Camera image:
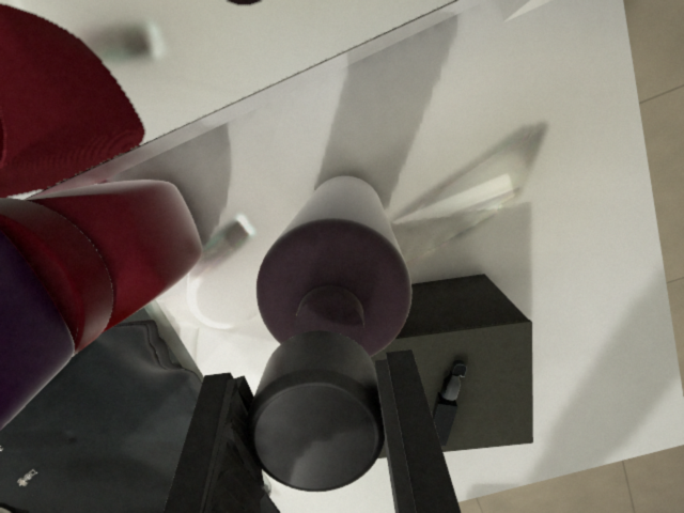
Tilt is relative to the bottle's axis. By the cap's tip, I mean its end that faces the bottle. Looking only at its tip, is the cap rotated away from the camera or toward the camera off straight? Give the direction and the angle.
Away from the camera, 5°
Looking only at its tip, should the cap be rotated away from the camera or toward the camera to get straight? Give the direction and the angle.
Toward the camera, 5°
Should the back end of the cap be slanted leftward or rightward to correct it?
It should be slanted leftward.
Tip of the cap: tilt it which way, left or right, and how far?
2° to the right
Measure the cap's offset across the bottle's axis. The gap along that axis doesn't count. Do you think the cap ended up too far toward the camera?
No
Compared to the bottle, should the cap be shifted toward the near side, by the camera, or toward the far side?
Toward the near side, 3.1 mm.
